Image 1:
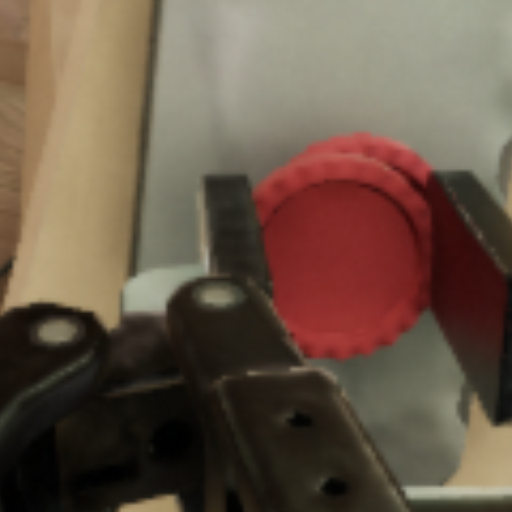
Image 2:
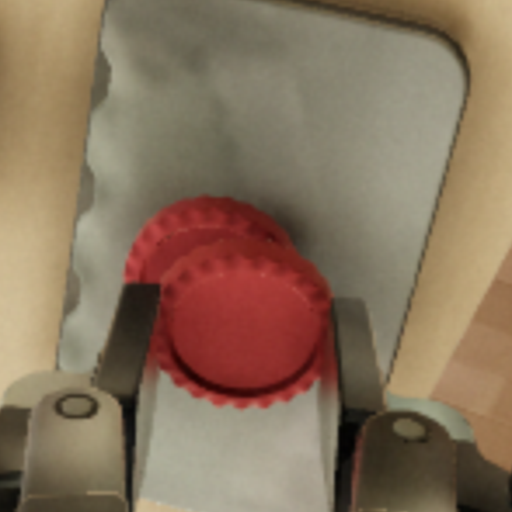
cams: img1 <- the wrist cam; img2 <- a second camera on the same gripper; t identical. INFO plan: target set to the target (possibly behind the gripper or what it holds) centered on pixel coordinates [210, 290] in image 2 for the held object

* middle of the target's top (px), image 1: [362, 237]
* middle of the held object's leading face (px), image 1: [330, 250]
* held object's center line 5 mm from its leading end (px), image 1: [336, 259]
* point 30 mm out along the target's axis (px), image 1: [424, 317]
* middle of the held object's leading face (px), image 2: [244, 313]
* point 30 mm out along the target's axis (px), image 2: [184, 393]
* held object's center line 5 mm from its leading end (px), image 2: [243, 332]
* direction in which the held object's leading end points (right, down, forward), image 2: [0.03, -0.41, 0.91]
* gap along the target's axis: 5.5 mm
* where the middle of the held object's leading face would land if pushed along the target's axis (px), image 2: [247, 297]
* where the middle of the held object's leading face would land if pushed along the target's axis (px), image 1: [322, 237]
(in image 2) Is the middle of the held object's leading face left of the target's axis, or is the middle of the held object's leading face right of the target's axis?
right
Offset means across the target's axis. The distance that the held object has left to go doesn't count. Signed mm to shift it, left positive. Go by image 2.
6.7 mm
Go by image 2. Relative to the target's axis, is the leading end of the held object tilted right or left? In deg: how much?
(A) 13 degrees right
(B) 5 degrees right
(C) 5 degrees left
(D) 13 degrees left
C
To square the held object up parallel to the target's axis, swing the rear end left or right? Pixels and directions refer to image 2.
left
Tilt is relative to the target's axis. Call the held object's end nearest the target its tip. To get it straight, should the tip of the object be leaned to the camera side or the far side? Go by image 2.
Lean it 4° to the far side.
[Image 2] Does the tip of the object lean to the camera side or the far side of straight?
It leans to the camera side, by 4°.
